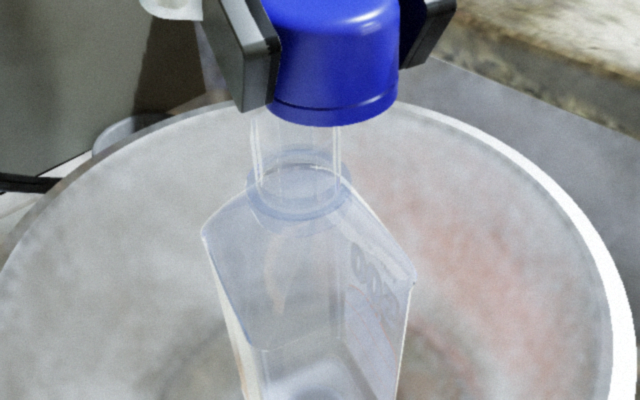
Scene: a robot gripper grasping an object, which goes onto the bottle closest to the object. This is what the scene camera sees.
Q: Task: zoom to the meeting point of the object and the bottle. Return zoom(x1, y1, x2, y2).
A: zoom(120, 0, 470, 350)
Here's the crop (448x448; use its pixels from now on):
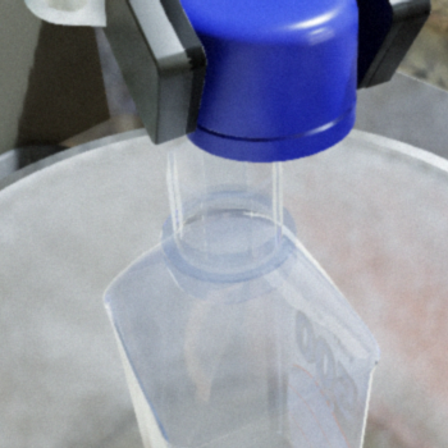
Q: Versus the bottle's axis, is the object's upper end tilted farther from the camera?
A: yes
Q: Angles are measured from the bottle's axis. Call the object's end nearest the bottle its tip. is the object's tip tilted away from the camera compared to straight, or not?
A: no
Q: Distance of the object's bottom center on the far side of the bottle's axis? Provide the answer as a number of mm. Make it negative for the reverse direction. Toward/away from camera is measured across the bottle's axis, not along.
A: -12
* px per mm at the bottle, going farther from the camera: 2.7
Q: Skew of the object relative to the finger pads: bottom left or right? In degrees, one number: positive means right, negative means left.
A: 0
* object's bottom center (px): [268, 116]
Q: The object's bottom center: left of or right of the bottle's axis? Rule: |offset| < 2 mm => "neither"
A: right
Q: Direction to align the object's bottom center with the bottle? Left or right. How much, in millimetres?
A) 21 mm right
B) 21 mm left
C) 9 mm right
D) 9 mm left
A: D
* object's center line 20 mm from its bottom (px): [263, 6]
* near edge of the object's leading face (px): [273, 162]
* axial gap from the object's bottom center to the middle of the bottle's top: 18 mm
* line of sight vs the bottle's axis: 55 deg
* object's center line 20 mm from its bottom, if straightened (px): [266, 8]
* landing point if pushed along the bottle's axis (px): [270, 195]
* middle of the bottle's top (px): [224, 162]
